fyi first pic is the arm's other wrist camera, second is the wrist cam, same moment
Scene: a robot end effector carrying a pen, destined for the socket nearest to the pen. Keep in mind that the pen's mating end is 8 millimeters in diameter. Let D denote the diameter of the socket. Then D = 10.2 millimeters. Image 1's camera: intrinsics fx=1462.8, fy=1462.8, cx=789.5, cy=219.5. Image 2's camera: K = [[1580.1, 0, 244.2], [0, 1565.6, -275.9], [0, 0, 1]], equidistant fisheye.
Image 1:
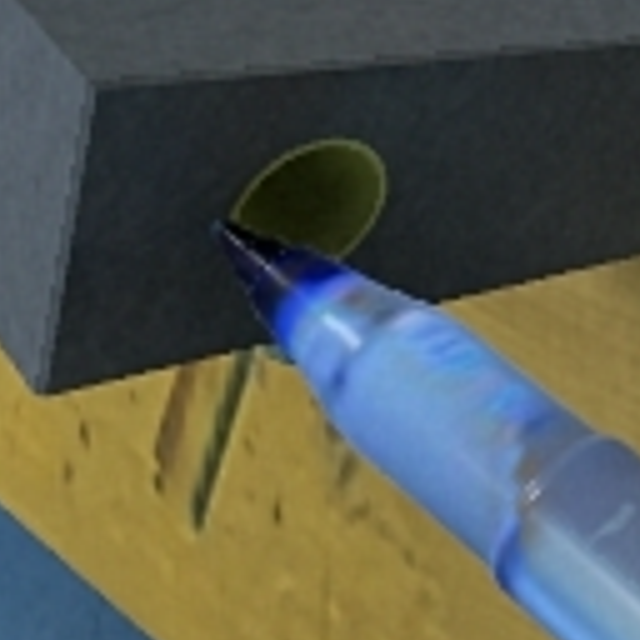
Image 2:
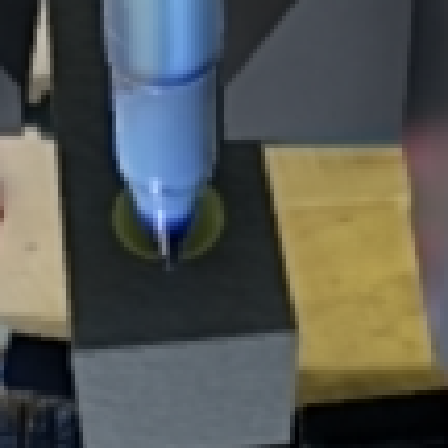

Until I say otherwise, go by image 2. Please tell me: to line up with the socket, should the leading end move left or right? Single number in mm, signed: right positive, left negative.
0.0

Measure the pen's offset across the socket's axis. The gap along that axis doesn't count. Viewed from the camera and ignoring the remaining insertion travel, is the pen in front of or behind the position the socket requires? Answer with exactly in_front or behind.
in_front

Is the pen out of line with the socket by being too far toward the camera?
Yes

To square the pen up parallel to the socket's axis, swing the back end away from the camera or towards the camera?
Towards
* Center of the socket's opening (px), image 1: (309, 212)
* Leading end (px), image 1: (215, 223)
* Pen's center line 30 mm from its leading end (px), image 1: (583, 530)
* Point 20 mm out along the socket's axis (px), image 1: (494, 412)
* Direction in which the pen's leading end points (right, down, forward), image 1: [-0.78, -0.55, 0.31]
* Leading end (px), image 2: (170, 268)
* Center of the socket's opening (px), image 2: (168, 215)
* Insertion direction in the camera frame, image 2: [-0.02, 0.79, 0.61]
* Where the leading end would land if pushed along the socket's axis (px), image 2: (170, 269)
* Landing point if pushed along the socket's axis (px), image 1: (214, 221)

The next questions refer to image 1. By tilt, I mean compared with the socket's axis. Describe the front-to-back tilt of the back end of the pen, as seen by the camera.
Leaning away from the camera
